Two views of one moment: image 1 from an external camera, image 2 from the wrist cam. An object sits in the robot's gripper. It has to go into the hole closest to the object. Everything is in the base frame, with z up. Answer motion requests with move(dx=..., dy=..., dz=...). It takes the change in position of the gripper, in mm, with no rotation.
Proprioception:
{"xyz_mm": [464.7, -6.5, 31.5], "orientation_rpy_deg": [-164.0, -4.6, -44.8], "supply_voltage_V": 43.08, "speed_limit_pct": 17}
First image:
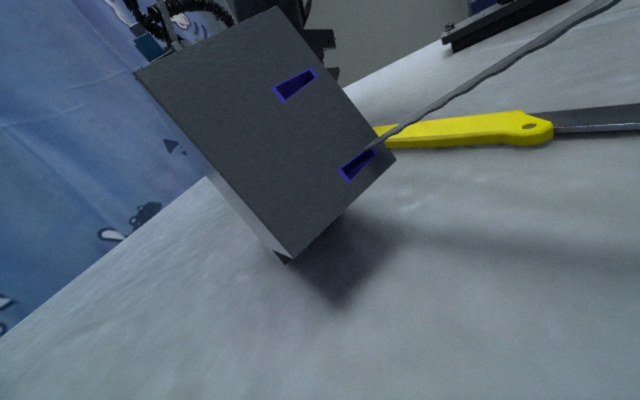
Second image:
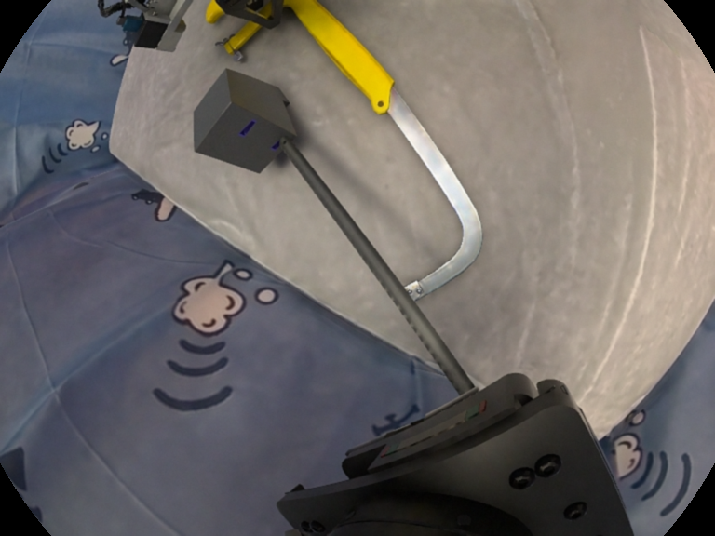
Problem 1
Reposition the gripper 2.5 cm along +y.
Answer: move(dx=0.0, dy=25.0, dz=0.0)
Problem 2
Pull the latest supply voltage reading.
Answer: 43.08 V
